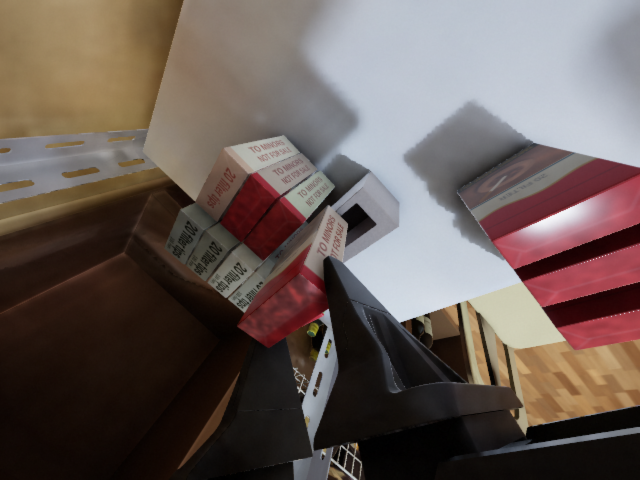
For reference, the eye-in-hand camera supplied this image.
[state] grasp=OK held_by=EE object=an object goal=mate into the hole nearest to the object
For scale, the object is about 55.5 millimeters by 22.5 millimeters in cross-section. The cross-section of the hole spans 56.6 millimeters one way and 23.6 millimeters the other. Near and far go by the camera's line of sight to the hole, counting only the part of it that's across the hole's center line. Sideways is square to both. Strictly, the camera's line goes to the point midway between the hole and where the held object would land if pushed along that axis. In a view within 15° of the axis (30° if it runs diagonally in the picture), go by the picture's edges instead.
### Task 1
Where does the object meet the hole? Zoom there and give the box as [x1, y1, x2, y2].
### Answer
[200, 100, 450, 350]
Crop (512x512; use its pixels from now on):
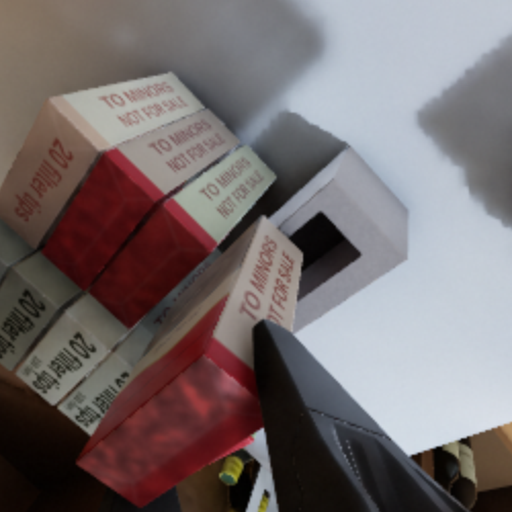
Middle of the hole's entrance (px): (289, 273)
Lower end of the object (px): (236, 277)
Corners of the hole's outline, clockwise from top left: (226, 289), (320, 210), (362, 255), (263, 326)
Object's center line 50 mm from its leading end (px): (206, 349)
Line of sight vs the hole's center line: 31°
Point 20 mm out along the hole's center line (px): (277, 298)
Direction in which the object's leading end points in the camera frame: [0.17, -0.47, 0.86]
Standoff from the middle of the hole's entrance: 0.0066 m
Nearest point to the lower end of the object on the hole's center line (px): (285, 281)
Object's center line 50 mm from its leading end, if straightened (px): (185, 351)
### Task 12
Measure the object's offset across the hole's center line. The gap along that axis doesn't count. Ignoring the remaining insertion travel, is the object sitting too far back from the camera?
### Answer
Yes.
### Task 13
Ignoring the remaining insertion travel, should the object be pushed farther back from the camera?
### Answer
No.
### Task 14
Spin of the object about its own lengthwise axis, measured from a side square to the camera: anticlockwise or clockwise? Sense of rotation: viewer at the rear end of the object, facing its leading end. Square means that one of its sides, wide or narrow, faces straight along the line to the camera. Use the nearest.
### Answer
Clockwise
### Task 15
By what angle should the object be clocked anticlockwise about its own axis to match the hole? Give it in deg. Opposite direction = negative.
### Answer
-1
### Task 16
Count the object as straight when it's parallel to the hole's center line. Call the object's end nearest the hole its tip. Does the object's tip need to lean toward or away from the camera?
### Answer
It needs to lean toward the camera.
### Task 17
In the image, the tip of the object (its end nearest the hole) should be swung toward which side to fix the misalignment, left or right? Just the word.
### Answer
right
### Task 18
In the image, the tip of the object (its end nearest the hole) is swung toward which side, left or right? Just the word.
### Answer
left
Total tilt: 8°
